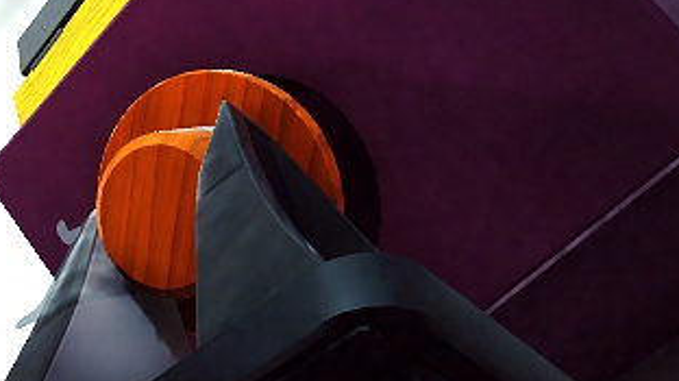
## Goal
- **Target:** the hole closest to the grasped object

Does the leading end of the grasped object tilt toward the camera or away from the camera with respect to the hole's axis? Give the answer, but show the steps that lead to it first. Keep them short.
Leading end at (220, 202)
10 mm back along its center line: (184, 211)
If it were straight, that would be at (180, 213)
The difference has a component of 4.3 px toward the camera
At about 6.5 px/mm, that's 4.3 / 6.5 = 0.7 mm
Its back end leans asin(0.7 / 10) = 4° that way, so its leading end points away from the camera
Answer: away
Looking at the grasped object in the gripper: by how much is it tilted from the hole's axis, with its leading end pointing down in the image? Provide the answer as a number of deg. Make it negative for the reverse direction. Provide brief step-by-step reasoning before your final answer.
Leading end at (220, 202)
10 mm back along its center line: (184, 211)
If it were straight, that would be at (180, 213)
The difference has a component of 1.0 px up in the image
At about 7.82 px/mm, that's 1.0 / 7.82 = 0.1 mm
Its back end leans asin(0.1 / 10) = 1° that way, so its leading end points down in the image
Answer: +1
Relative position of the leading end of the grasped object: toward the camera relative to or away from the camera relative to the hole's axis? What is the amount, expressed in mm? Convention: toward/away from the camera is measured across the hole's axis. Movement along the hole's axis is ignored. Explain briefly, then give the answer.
Leading end at (220, 202), hole at (260, 202)
Gap along the axis ≈ 10.1 mm
Pushed straight in, it lands at (256, 193)
Its miss has a component of 1.6 px away from the camera
Scale that way ≈ 6.07 px/mm
Offset = 1.6 / 6.07 = 0.3 mm
Answer: away, 0.3 mm
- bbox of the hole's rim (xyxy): [153, 73, 380, 329]
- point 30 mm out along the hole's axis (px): (141, 237)
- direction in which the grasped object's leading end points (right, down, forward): [0.46, -0.06, 0.89]
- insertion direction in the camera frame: [0.51, -0.09, 0.85]
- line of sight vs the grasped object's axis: 28°
